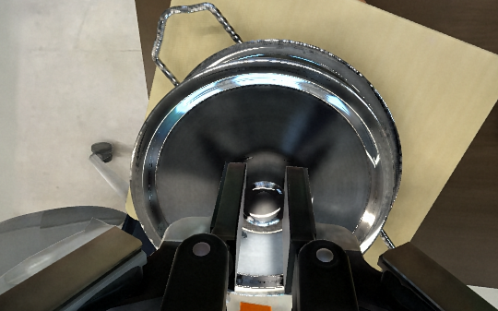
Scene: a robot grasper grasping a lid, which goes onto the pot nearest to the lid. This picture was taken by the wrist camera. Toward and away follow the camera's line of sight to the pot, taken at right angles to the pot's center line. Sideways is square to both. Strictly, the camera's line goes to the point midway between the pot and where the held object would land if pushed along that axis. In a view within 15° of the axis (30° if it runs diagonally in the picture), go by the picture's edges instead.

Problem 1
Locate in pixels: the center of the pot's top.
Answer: (274, 165)
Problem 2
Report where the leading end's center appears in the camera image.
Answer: (264, 188)
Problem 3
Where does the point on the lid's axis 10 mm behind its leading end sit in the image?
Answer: (263, 202)
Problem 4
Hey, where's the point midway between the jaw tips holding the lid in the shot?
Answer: (264, 187)
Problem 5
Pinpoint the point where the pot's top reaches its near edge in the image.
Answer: (333, 53)
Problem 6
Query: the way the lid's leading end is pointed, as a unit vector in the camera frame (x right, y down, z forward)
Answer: [-0.03, -0.34, 0.94]
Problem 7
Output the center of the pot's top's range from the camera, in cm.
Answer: 14.7 cm
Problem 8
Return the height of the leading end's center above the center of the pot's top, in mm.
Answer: 12.2 mm
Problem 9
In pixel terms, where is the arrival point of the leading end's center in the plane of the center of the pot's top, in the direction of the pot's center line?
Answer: (271, 175)
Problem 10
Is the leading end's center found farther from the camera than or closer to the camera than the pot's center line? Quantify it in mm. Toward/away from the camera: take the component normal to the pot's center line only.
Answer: farther, 4.6 mm
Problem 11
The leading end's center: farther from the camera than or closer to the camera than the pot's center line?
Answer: farther
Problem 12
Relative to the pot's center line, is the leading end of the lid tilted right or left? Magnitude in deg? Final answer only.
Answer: left, 12°
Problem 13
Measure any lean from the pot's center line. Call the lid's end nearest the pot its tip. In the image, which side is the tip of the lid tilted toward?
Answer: Left
